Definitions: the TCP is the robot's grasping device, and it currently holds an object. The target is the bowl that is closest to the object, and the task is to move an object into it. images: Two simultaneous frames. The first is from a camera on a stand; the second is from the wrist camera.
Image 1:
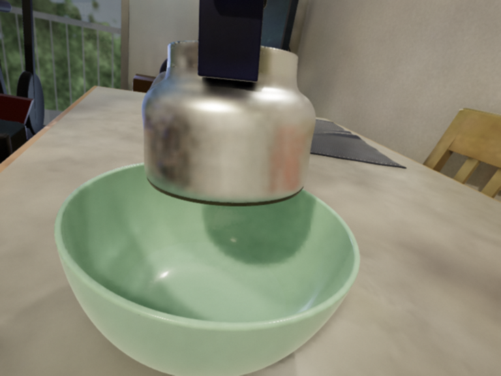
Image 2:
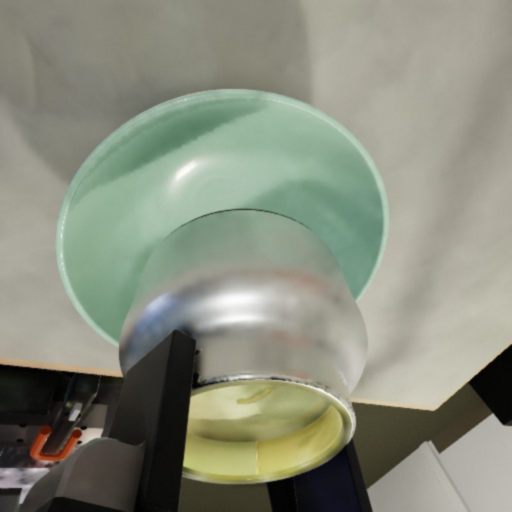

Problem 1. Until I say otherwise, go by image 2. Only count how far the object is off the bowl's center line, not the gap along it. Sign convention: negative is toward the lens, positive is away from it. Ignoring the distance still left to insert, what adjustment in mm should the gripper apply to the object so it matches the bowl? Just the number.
1.9
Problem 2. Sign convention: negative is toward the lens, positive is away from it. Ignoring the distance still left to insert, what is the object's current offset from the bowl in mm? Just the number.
-1.9
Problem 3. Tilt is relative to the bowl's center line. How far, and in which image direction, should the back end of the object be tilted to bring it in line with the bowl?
8° to the right
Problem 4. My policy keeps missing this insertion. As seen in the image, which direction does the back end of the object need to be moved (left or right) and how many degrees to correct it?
Right, 8 degrees
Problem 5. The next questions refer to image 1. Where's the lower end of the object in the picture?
(227, 177)
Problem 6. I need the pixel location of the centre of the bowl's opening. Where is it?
(220, 210)
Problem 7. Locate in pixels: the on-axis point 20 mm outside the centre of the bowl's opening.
(225, 176)
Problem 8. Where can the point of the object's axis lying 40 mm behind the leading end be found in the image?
(231, 98)
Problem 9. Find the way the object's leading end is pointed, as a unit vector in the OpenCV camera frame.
[-0.08, 0.94, 0.32]
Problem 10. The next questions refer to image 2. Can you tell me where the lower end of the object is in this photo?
(242, 291)
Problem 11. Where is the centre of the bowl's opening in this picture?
(237, 268)
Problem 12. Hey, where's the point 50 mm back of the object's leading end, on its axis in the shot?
(247, 404)
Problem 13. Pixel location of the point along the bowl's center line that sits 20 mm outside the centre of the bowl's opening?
(244, 296)
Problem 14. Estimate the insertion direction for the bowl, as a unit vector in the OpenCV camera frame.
[-0.20, -0.56, 0.80]
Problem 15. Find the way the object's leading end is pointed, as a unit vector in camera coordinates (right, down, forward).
[-0.06, -0.59, 0.81]
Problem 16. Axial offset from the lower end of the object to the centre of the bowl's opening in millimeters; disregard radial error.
18.8 mm
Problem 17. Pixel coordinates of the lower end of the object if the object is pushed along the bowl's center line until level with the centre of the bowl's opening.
(236, 265)
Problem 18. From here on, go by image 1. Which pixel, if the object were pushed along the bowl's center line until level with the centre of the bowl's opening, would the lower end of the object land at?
(222, 208)
